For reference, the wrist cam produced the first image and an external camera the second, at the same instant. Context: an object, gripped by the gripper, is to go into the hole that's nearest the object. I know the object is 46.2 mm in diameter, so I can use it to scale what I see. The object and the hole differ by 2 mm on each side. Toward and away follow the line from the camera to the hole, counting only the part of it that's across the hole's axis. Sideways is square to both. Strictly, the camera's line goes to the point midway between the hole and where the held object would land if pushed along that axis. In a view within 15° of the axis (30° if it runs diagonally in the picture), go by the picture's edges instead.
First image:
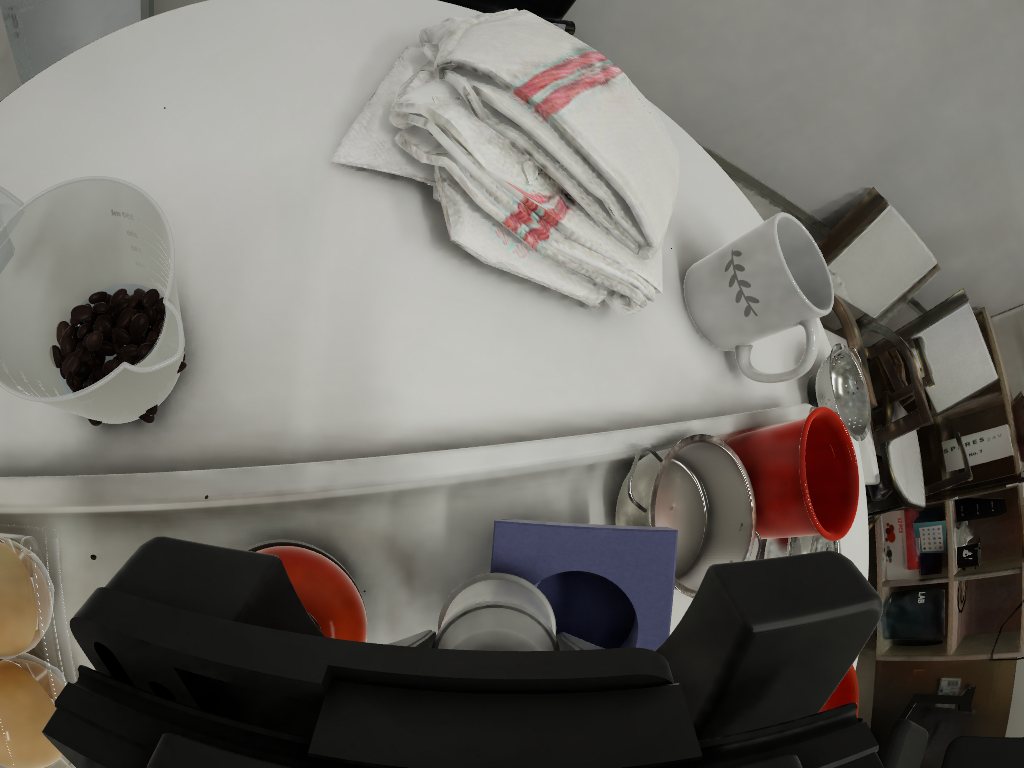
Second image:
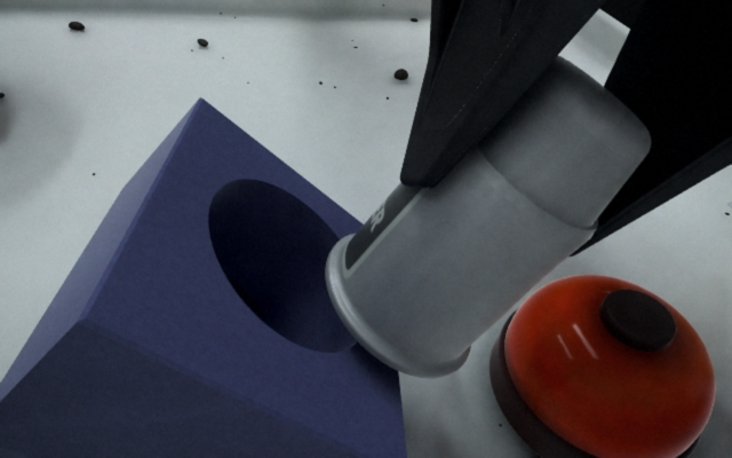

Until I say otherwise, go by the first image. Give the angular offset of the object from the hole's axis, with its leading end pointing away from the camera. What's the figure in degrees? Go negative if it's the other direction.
8
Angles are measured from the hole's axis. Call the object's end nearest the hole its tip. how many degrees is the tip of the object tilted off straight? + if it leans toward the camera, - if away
-8°
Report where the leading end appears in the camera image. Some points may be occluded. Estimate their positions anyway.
(497, 628)
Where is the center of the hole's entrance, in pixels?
(575, 631)
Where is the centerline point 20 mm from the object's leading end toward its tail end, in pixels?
(496, 640)
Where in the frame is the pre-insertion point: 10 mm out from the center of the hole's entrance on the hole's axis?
(572, 637)
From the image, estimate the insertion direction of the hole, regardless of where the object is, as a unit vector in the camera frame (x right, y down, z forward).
[0.21, 0.25, 0.94]
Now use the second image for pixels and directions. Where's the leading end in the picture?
(397, 302)
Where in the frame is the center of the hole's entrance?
(296, 259)
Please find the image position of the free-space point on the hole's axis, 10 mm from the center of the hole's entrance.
(323, 237)
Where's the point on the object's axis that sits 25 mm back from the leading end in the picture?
(455, 243)
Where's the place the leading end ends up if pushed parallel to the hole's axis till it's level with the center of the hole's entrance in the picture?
(379, 315)
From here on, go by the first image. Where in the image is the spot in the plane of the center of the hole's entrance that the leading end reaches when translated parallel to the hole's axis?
(501, 624)
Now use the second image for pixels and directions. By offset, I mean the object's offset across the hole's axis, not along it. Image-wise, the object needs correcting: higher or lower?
Higher
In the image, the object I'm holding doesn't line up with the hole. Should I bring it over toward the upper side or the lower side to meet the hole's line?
upper
